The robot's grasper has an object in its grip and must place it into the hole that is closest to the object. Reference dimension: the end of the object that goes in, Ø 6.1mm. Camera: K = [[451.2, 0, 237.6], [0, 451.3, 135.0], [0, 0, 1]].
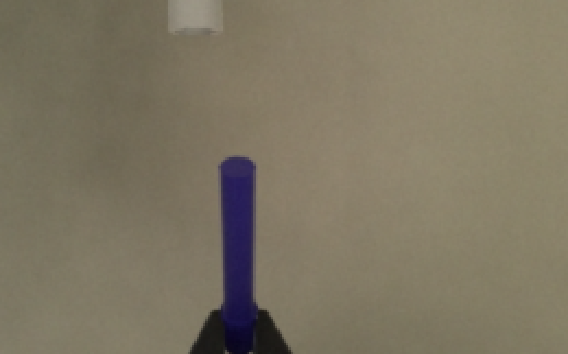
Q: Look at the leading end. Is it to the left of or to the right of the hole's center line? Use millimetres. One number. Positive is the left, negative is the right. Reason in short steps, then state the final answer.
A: Leading end at (237, 166), hole at (195, 31)
Gap along the axis ≈ 21.6 mm
Pushed straight in, it lands at (234, 33)
Its miss has a component of 38.6 px to the right
Scale that way ≈ 6.32 px/mm
Offset = 38.6 / 6.32 = 6.1 mm
Final answer: -6.1
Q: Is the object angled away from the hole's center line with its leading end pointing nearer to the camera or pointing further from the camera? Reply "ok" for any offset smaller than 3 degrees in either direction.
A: Nearer
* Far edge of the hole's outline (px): (196, 35)
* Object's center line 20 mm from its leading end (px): (238, 252)
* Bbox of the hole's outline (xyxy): [173, 28, 217, 35]
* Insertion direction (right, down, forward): [-0.02, -1.00, -0.08]
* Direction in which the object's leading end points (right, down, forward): [-0.01, -0.85, -0.53]
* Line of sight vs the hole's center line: 81 degrees
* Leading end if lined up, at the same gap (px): (199, 170)
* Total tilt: 28 degrees
